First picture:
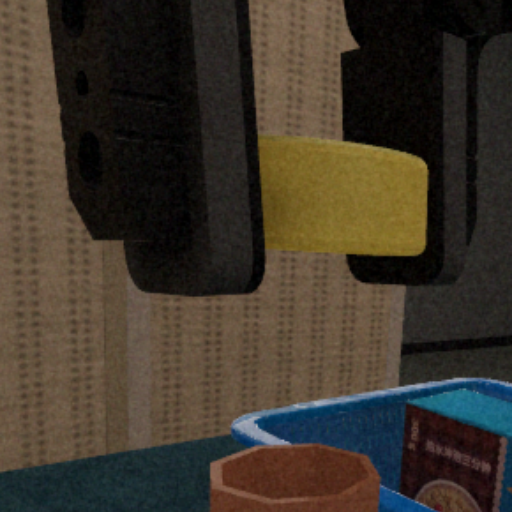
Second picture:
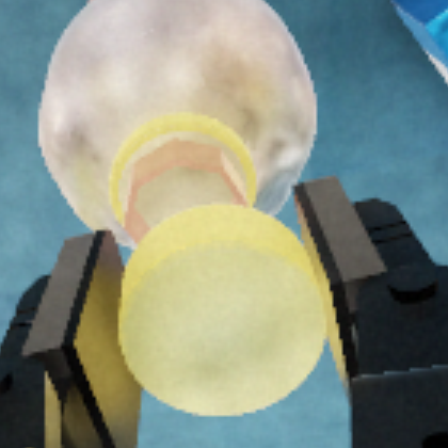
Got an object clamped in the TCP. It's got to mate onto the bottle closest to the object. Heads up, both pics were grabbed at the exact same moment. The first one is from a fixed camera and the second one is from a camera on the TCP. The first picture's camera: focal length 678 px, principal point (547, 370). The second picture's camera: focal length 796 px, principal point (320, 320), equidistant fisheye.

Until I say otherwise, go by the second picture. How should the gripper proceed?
Tilt the object's rear end 3° to the far side, pivoting on its leading end. Move the object 4.1 mm left and 3.4 mm to the far side. Then push it straight on.

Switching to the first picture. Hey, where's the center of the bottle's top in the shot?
(296, 470)

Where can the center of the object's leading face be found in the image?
(321, 249)

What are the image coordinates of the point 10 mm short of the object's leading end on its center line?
(322, 177)

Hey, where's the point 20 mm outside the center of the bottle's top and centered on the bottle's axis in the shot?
(301, 335)

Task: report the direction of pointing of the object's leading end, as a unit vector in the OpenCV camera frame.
[-0.07, 0.98, 0.18]

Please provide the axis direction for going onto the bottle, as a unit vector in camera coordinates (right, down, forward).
[-0.12, 0.97, 0.21]

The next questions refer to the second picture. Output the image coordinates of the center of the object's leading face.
(218, 288)

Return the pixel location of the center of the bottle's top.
(185, 216)

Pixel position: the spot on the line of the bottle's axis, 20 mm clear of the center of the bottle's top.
(190, 270)

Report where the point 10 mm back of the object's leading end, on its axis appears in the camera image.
(222, 323)

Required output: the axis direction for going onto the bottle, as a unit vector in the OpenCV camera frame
[-0.19, -0.57, 0.80]

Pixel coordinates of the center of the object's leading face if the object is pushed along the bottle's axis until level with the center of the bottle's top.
(205, 197)

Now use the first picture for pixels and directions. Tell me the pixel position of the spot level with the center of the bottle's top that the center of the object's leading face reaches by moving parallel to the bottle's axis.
(311, 458)
